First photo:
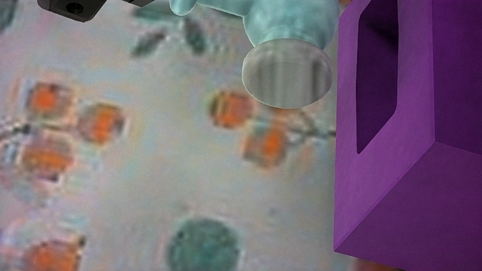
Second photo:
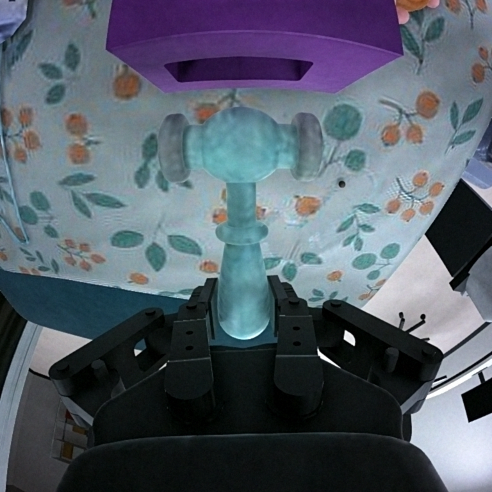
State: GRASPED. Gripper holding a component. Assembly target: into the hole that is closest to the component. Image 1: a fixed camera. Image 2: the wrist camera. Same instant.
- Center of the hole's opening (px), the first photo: [376, 60]
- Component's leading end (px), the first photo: [334, 25]
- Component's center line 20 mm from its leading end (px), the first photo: [287, 11]
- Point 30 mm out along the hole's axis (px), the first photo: [308, 40]
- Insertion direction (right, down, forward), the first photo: [0.93, 0.26, 0.27]
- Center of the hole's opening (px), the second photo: [238, 69]
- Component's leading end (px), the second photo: [239, 107]
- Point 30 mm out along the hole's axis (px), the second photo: [239, 122]
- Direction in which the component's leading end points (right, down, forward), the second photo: [-0.01, -0.94, -0.34]
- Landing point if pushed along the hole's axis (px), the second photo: [239, 61]
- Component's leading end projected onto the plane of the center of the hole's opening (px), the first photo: [391, 43]
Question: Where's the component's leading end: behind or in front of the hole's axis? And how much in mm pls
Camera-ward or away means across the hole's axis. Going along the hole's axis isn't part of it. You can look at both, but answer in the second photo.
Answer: 13.0 mm in front
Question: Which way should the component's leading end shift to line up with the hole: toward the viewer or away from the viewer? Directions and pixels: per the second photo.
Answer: Away
